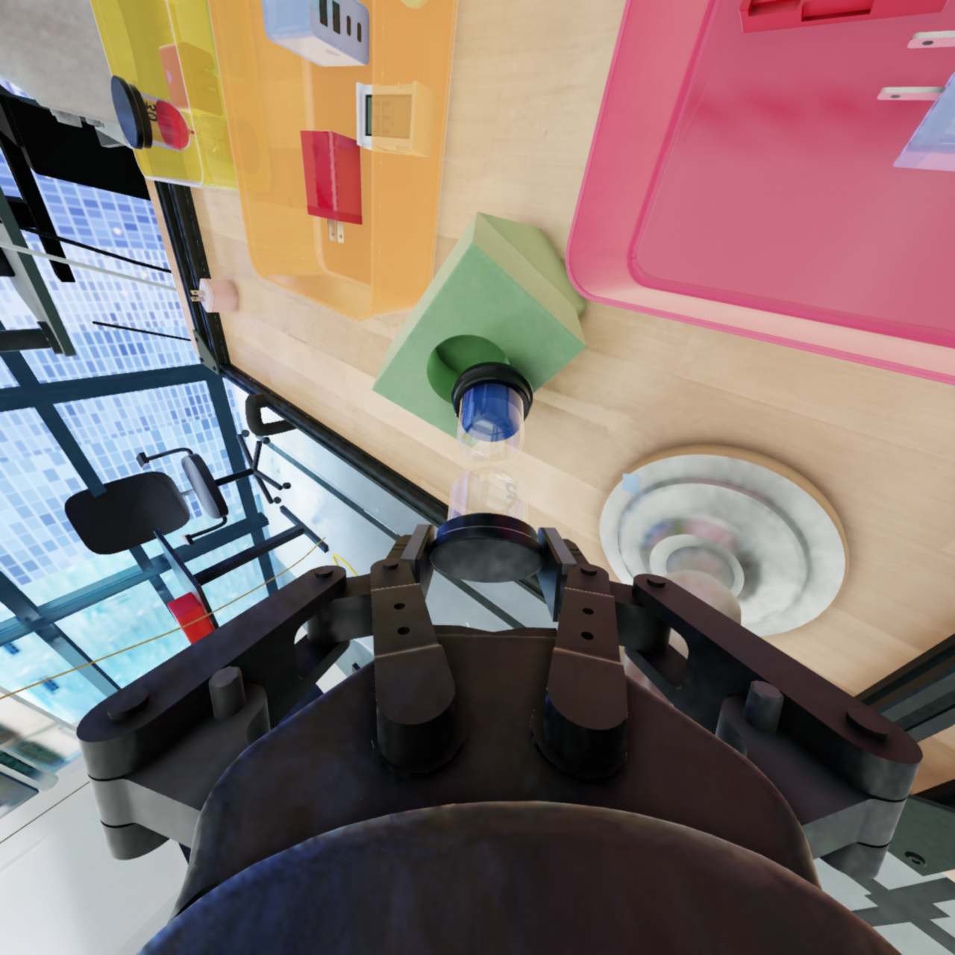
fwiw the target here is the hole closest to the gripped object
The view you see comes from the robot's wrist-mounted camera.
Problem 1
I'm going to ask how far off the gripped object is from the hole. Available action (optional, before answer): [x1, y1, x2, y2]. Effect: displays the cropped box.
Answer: [320, 250, 670, 600]
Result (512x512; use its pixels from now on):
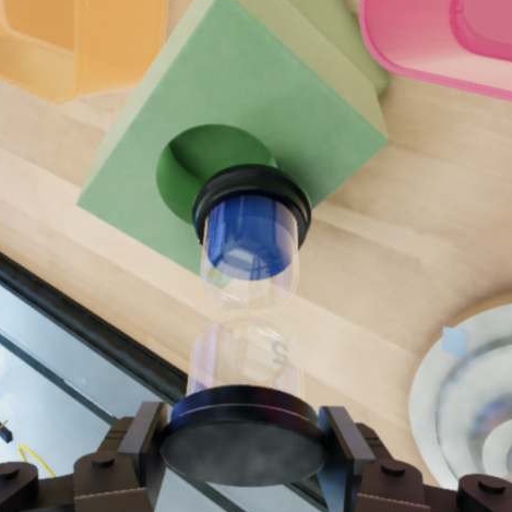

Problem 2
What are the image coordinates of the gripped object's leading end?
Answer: (251, 212)

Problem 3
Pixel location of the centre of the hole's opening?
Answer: (217, 182)

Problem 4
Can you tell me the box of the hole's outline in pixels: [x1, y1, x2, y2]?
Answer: [156, 123, 278, 231]

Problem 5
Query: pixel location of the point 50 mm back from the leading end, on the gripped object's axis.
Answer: (248, 312)

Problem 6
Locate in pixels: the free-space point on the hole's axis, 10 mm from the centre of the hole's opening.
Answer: (215, 197)

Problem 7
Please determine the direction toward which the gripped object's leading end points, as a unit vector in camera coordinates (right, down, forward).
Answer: [0.05, -0.81, 0.59]

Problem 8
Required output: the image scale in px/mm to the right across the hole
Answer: 2.6

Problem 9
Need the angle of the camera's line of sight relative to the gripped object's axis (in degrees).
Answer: 40°

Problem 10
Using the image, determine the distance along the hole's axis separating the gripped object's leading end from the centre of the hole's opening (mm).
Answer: 8.5 mm

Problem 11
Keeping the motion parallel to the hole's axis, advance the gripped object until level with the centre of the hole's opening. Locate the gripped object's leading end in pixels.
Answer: (251, 199)

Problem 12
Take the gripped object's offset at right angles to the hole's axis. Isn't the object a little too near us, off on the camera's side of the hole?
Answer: No

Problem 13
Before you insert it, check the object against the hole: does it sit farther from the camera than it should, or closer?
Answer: Farther

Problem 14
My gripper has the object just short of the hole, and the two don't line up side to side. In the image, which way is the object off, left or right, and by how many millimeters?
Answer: Right, 14.2 mm

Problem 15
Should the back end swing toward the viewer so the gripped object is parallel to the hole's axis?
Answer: yes

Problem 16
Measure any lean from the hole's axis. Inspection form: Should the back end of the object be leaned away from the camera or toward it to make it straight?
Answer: The back end should be leaned 4° toward the camera.
